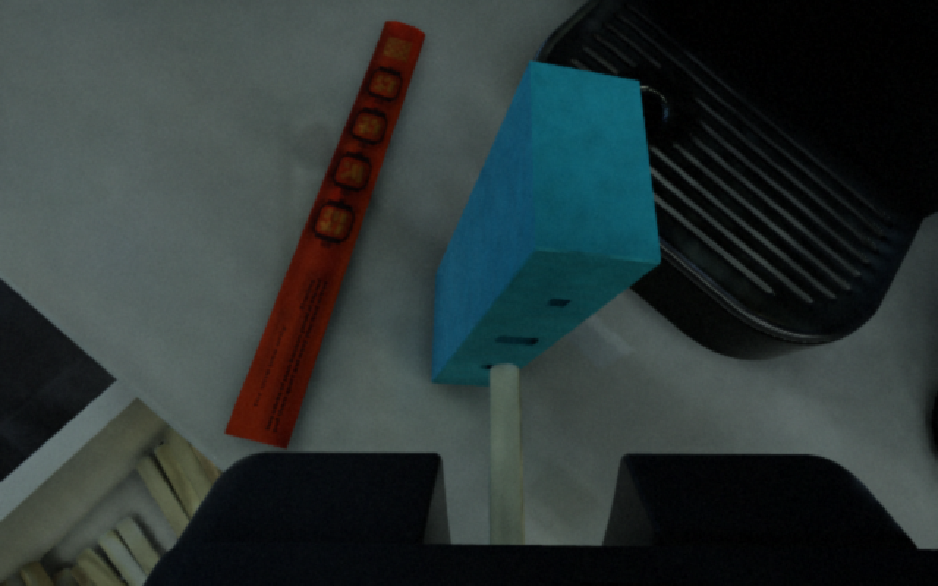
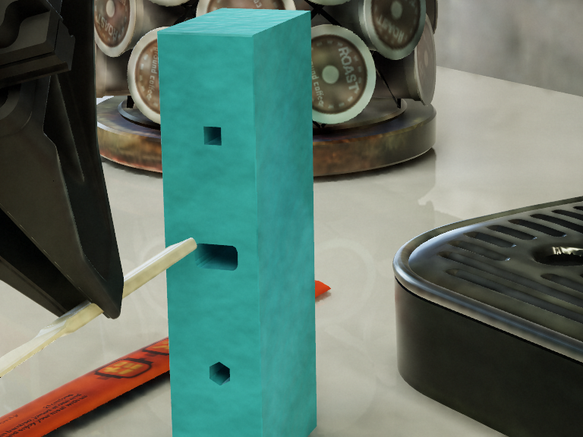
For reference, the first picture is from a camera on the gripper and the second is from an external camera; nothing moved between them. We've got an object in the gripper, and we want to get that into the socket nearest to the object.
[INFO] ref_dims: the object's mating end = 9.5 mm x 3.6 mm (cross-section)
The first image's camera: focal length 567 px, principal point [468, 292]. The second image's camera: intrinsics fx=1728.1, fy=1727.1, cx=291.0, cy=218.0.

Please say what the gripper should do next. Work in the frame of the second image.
Turn the object 24° clockwise, as seen from its tail end. Move the object 5.8 mm to the right and 5.3 mm toward the bottom of the picture. Then guide it straight in.

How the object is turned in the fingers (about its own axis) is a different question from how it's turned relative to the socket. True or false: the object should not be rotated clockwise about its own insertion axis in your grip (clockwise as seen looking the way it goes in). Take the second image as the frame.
False

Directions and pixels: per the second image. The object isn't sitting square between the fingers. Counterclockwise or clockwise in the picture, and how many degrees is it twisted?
Counterclockwise, 9°
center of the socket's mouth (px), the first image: [516, 340]
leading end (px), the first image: [504, 364]
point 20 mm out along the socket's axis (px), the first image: [518, 403]
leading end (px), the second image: [184, 246]
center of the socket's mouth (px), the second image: [216, 256]
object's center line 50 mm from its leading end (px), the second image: [110, 295]
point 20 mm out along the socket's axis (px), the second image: [189, 275]
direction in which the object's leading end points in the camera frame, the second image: [0.33, -0.24, 0.91]
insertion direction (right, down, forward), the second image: [0.33, -0.24, 0.91]
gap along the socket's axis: 9.5 mm
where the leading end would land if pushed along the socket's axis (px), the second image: [197, 237]
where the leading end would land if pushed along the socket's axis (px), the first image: [504, 334]
